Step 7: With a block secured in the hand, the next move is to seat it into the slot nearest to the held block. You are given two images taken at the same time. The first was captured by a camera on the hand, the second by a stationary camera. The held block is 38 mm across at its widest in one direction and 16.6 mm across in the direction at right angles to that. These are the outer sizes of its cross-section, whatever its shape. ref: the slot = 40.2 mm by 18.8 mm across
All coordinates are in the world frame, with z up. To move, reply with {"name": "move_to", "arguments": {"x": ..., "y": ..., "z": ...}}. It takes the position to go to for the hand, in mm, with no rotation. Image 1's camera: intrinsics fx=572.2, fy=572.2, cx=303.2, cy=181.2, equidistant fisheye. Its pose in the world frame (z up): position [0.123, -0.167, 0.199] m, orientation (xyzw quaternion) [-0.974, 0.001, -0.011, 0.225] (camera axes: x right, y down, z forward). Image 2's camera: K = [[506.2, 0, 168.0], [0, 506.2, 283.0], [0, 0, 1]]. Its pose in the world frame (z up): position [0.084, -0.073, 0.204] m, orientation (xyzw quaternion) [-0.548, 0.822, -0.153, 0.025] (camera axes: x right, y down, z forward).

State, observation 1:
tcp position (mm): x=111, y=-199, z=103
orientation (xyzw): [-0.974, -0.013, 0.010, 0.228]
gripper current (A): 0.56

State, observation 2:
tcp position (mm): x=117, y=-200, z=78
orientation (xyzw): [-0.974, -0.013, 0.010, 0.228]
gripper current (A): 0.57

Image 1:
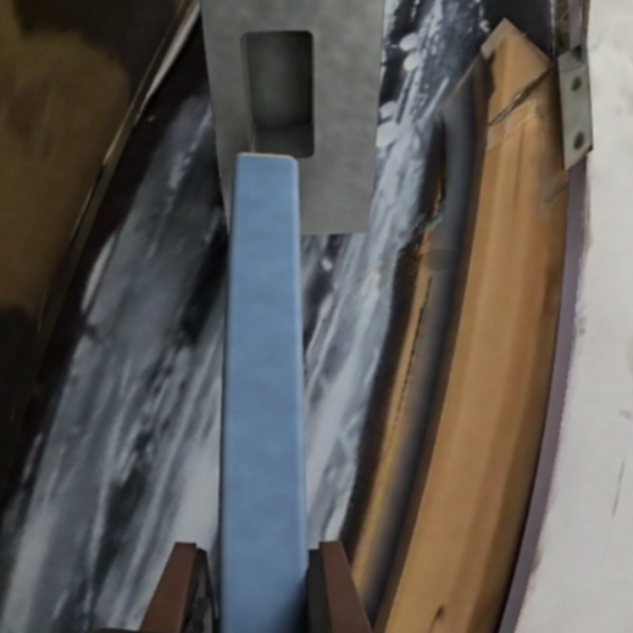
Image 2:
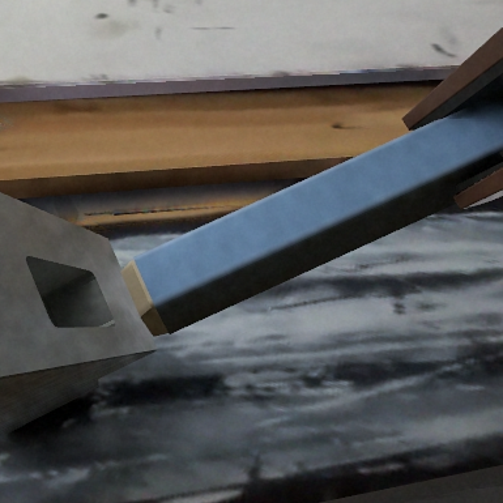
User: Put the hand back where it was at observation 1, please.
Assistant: {"name": "move_to", "arguments": {"x": 111, "y": -199, "z": 103}}
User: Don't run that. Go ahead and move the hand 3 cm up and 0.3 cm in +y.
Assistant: {"name": "move_to", "arguments": {"x": 117, "y": -197, "z": 108}}
